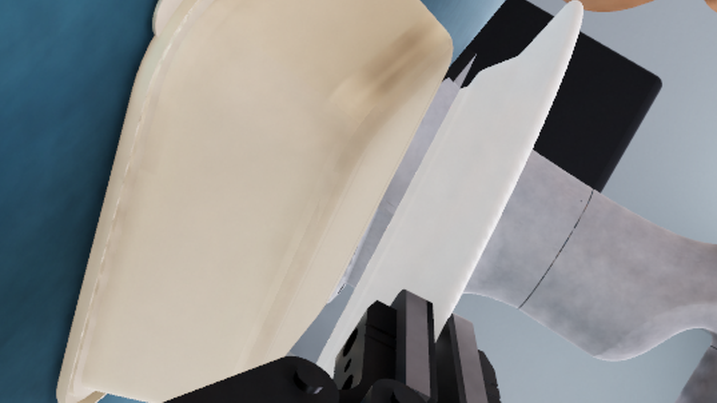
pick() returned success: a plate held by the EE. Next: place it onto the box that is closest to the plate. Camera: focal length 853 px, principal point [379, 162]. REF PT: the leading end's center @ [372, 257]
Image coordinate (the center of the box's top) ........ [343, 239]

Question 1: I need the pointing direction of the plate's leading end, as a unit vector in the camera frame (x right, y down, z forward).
[-0.88, -0.46, 0.04]
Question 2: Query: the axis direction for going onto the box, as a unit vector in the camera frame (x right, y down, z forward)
[-0.84, -0.53, 0.14]
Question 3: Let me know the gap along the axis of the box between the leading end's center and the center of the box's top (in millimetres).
11 mm
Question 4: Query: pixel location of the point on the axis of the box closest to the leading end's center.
[371, 257]
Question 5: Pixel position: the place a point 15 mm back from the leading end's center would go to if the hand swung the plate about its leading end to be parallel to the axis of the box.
[410, 281]
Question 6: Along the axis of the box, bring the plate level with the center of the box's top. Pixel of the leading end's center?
[344, 238]
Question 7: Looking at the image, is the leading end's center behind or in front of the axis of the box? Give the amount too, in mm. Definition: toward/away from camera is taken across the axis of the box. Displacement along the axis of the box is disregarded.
Can't tell exactly from this view: somewhere between 7 mm in front and 8 mm behind. A closer look or another angle would help.
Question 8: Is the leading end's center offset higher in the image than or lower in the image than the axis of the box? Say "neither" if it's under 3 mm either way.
neither
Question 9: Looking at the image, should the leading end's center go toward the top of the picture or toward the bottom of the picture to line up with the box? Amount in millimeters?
0 mm
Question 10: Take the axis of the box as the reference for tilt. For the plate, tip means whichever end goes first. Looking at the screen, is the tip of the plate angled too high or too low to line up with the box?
Too low
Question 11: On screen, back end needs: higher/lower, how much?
Lower, 5°
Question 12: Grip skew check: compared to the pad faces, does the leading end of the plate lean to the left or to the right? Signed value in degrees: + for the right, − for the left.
-78
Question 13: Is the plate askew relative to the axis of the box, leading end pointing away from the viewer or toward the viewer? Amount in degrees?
Toward, 5°
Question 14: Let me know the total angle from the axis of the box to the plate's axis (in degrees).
7°
